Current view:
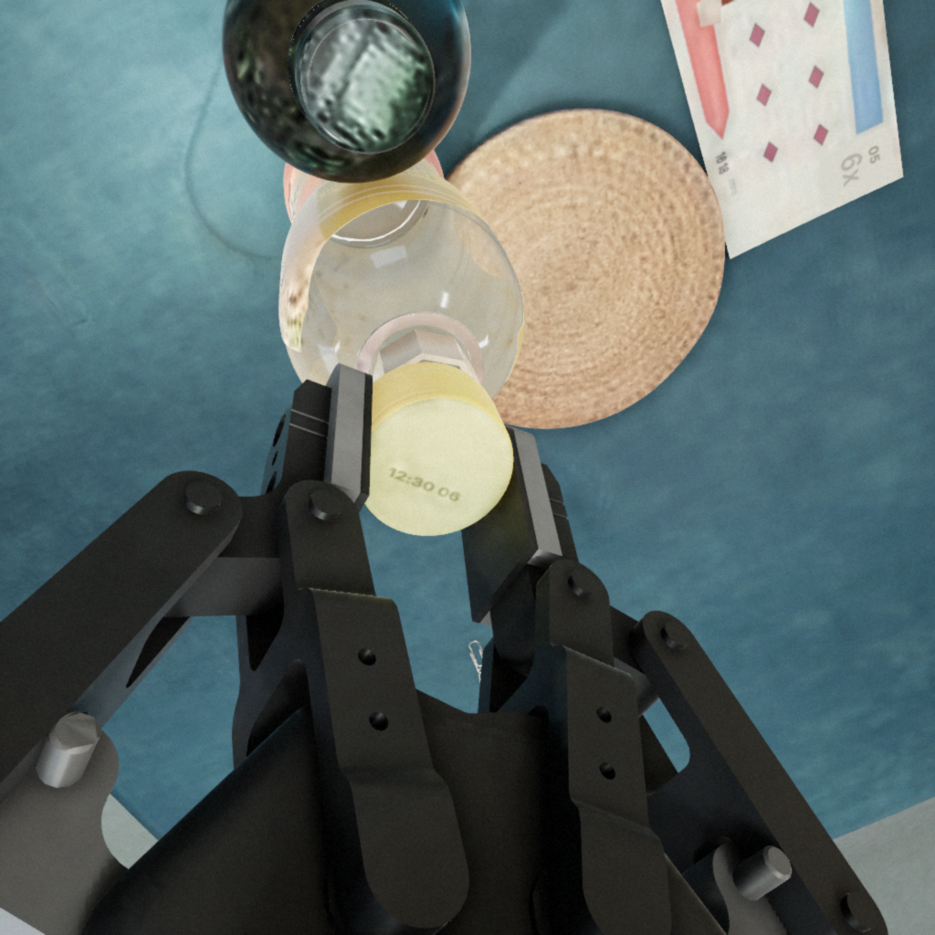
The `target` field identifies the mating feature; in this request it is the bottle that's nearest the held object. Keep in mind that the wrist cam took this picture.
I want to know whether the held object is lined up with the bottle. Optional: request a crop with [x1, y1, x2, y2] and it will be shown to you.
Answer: [260, 270, 550, 560]
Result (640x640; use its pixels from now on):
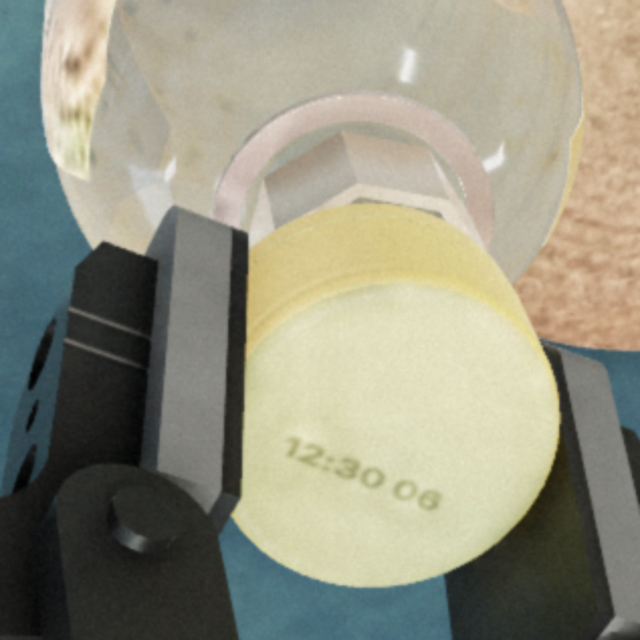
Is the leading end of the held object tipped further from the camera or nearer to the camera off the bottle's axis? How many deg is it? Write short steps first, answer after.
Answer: If it were straight, the held object would be seen about 30° from end-on
It's seen about 27° from end-on
Its tail end leans 30 - 27 = 3° nearer to the camera, so its leading end points further from the camera
So: further, 3°
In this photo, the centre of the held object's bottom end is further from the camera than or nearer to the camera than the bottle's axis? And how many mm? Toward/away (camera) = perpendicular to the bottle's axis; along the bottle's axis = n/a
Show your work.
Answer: Leading end at [361, 355], bottle at [374, 294]
Gap along the axis ≈ 22.5 mm
Pushed straight on, it lands at [330, 250]
Its miss has a component of 54.7 px nearer to the camera
Scale that way ≈ 8.72 px/mm
Offset = 54.7 / 8.72 = 6.3 mm
So: nearer, 6.3 mm
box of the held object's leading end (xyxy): [196, 201, 521, 498]
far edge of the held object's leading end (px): [403, 489]
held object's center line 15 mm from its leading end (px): [386, 432]
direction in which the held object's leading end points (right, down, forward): [-0.19, -0.47, 0.86]
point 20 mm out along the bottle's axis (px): [405, 388]
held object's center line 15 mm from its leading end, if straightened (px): [385, 439]
